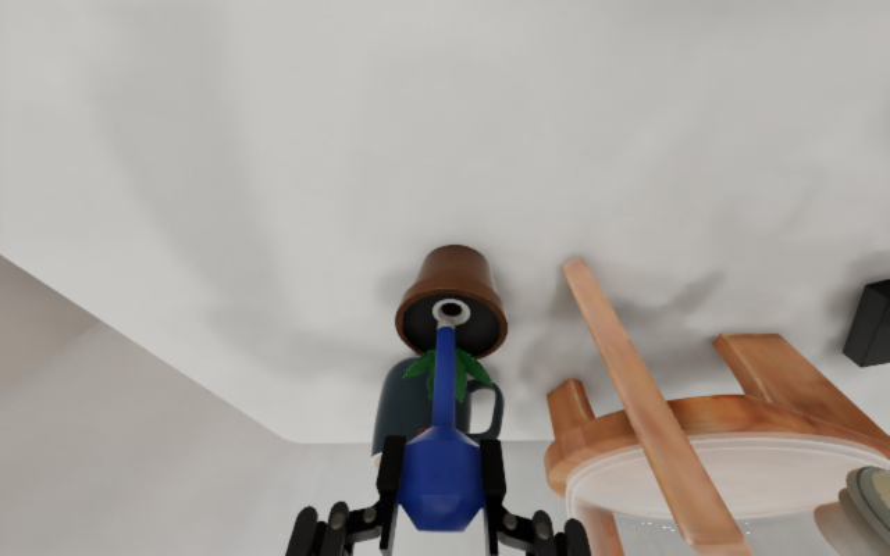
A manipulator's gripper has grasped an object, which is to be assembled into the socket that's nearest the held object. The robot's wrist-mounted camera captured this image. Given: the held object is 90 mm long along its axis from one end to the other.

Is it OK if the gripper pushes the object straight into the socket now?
Not yet. Swing the object's back end 4° left and 5° closer to the camera, pivoting on its leading end. Move the object 2 mm right and 5 mm closer to the camera. Then guide it straight in.
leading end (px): (446, 321)
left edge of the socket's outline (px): (438, 311)
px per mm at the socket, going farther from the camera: 1.2
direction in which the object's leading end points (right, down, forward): [0.03, -0.70, 0.71]
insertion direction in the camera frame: [0.09, -0.64, 0.77]
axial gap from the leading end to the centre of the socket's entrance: 3 mm
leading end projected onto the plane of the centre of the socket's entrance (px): (446, 318)
